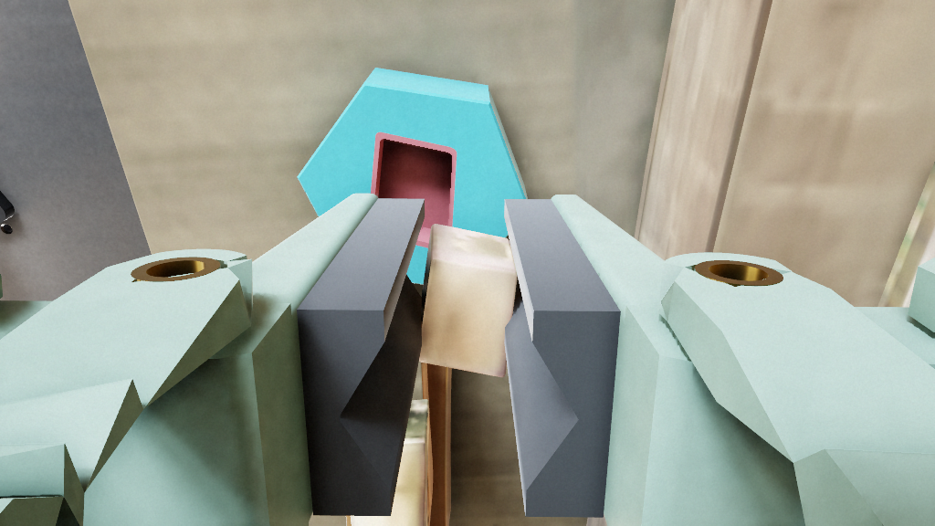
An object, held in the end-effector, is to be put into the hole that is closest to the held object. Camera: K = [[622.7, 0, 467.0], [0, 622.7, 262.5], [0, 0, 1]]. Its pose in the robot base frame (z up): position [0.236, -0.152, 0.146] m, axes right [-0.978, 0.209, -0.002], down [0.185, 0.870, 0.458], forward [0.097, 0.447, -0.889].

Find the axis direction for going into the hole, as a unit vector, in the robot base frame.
[0.00, 0.00, -1.00]

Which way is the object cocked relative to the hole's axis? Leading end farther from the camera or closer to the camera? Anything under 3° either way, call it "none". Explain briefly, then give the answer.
Leading end at (467, 282)
10 mm back along its center line: (466, 313)
If it were straight, that would be at (467, 313)
The difference has a component of 0.5 px closer to the camera
At about 5.43 px/mm, that's 0.5 / 5.43 = 0.1 mm
Its tail end leans asin(0.1 / 10) = 1° that way, so its leading end points farther from the camera
Answer: none

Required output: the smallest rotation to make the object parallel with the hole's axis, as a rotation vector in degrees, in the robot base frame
[-1, 0, 0]

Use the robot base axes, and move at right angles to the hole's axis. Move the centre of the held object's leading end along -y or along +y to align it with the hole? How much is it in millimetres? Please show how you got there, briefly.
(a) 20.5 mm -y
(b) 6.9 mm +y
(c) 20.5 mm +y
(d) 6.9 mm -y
Move right ≈ -11.5 mm, along [-0.95, 0.32, 0.00]
Move farther from the camera ≈ -3.4 mm, along [0.32, 0.95, 0.00]
y: -11.5 × 0.32 + -3.4 × 0.95 = -6.9 mm
Answer: d

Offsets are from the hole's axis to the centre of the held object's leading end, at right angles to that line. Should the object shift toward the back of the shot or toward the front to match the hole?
Toward the front

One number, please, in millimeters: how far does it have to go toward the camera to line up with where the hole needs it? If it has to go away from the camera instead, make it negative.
+3.4 mm

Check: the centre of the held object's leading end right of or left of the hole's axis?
right

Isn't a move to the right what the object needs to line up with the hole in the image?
No
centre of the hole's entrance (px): (414, 195)
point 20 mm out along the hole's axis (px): (406, 234)
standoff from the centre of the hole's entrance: 29.3 mm
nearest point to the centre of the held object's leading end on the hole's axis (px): (401, 258)
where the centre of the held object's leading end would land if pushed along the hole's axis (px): (467, 216)
